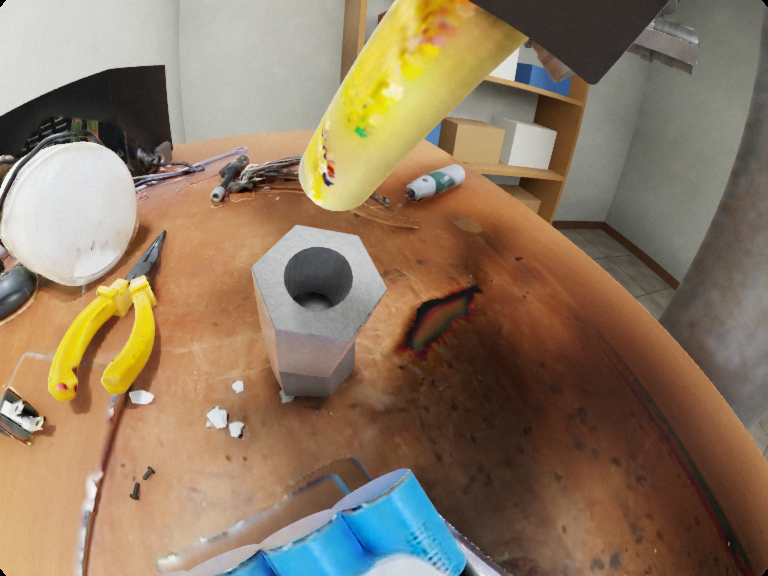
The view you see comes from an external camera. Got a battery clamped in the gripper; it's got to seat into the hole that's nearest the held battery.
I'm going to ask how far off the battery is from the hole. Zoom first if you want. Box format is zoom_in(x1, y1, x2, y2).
zoom_in(120, 0, 570, 450)
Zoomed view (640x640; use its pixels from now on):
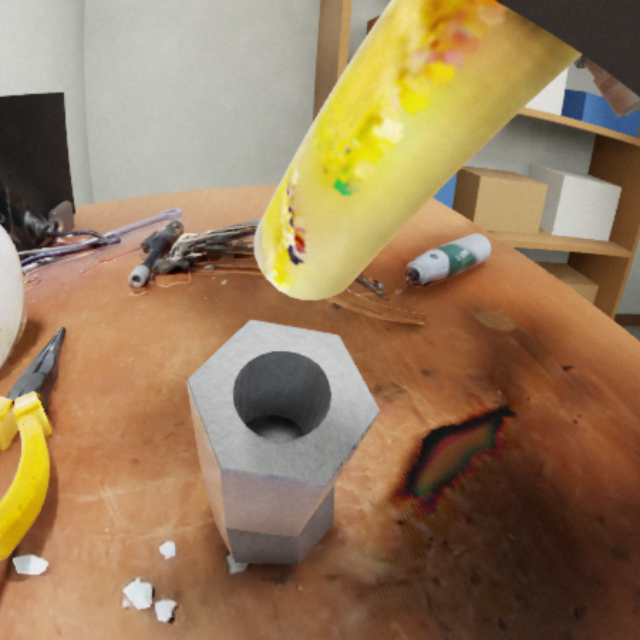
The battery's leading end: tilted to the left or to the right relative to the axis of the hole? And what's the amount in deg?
left, 14 deg
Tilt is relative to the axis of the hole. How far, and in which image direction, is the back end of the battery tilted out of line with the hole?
14° to the right
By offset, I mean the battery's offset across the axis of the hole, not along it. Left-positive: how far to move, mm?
-1.4 mm
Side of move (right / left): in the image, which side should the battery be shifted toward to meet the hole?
Right
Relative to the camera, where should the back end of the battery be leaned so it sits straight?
Away from the camera
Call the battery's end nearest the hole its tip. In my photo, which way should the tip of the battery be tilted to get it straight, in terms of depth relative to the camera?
Toward the camera
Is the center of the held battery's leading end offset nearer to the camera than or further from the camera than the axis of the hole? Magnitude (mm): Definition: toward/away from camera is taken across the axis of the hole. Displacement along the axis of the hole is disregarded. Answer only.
further, 0.9 mm
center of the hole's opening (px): x=284, y=394
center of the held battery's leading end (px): x=307, y=255
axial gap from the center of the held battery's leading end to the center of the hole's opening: 33.3 mm
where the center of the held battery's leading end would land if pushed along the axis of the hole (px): x=278, y=388
